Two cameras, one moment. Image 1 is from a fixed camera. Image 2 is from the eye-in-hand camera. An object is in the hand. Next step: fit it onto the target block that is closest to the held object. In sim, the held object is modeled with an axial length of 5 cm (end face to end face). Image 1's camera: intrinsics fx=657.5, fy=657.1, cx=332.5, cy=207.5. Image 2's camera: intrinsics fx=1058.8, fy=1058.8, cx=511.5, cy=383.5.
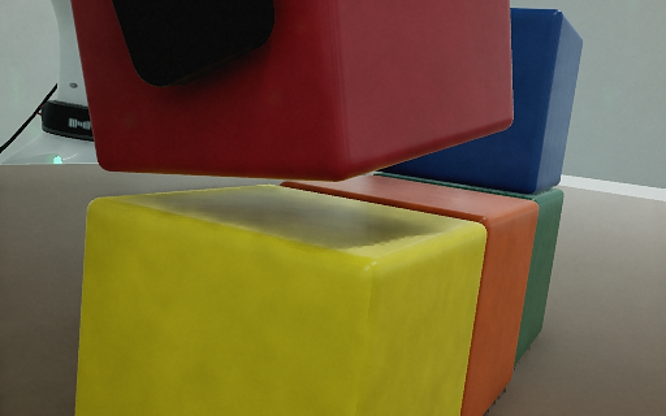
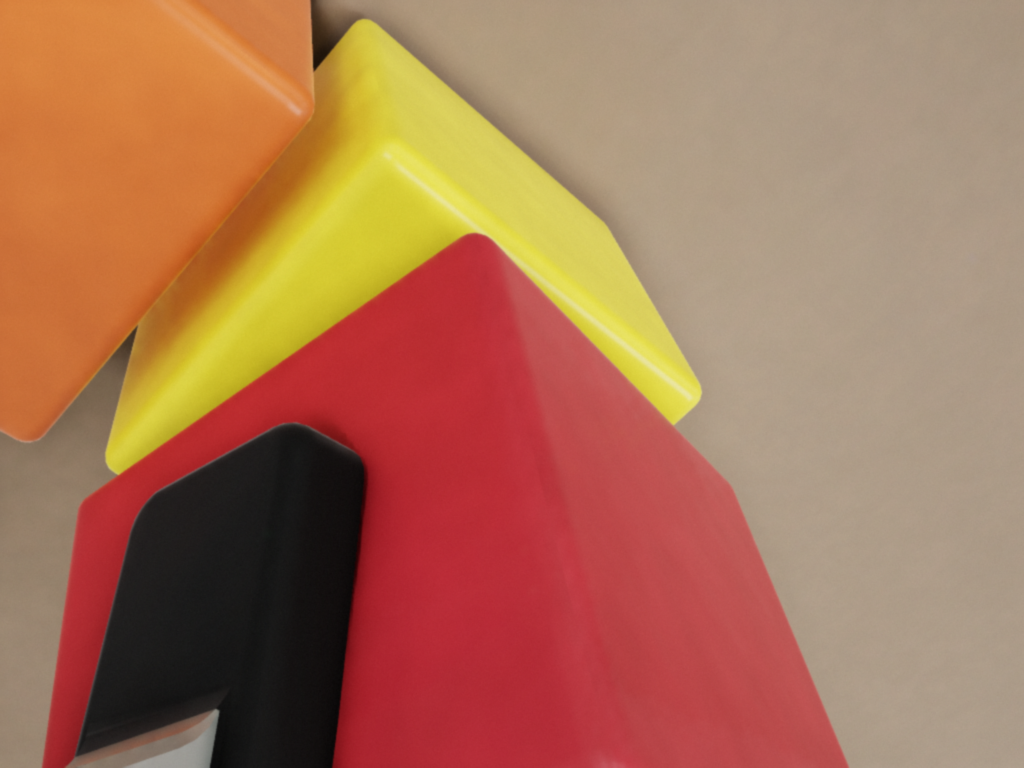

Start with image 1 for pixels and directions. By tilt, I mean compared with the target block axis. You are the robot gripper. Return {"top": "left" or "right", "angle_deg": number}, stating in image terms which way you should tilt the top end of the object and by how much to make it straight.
{"top": "right", "angle_deg": 12}
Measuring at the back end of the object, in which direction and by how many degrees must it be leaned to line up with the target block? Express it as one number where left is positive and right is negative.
-12°
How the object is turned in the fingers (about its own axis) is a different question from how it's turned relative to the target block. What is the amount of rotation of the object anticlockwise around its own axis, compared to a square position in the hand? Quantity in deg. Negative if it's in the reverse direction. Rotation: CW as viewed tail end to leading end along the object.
-6
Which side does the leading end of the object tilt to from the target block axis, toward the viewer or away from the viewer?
Away
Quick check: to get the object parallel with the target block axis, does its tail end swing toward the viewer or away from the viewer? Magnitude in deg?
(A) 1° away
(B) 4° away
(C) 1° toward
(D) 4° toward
B
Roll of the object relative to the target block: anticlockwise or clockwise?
Clockwise
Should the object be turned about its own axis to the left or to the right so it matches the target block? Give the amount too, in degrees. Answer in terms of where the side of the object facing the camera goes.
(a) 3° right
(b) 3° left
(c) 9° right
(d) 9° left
c
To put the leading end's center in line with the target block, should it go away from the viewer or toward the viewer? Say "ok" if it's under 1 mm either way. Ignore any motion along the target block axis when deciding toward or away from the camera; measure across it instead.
ok
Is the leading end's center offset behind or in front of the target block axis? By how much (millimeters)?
In front, 0.3 mm
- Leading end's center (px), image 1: (312, 150)
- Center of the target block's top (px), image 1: (305, 210)
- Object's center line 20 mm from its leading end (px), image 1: (300, 25)
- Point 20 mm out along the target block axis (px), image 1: (318, 90)
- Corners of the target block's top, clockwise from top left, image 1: (82, 195), (267, 182), (490, 223), (376, 263)
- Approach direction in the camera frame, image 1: [-0.11, 0.98, 0.15]
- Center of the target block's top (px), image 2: (415, 434)
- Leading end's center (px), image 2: (427, 488)
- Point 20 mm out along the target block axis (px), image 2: (434, 551)
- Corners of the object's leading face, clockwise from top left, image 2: (71, 497), (475, 214), (732, 480), (396, 666)
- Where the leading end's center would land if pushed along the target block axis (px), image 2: (418, 433)
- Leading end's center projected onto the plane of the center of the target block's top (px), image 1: (306, 211)
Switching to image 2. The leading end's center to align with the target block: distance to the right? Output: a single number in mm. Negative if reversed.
-0.3
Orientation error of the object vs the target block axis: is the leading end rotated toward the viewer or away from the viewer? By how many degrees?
Toward, 12°
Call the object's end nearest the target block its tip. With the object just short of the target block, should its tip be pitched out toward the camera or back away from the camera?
Back away from the camera
